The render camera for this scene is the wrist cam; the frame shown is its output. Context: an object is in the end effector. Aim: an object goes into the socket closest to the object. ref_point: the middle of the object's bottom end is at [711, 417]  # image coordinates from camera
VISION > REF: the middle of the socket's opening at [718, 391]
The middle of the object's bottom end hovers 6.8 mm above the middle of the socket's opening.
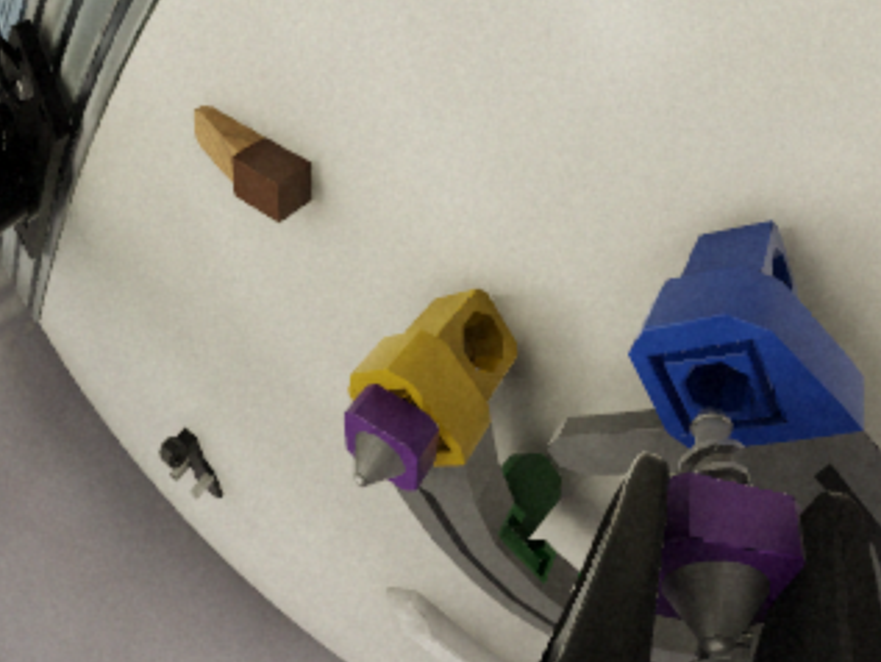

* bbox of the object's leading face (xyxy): [692, 404, 729, 430]
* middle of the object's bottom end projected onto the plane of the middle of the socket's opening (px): [718, 390]
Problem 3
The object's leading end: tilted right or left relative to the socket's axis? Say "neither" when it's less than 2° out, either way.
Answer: left
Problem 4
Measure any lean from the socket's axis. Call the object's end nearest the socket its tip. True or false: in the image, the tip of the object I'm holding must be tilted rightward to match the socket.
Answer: True
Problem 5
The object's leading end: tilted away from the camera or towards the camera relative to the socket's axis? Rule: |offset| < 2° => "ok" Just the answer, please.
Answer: away
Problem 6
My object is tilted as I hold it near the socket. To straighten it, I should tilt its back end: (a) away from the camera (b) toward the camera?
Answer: a
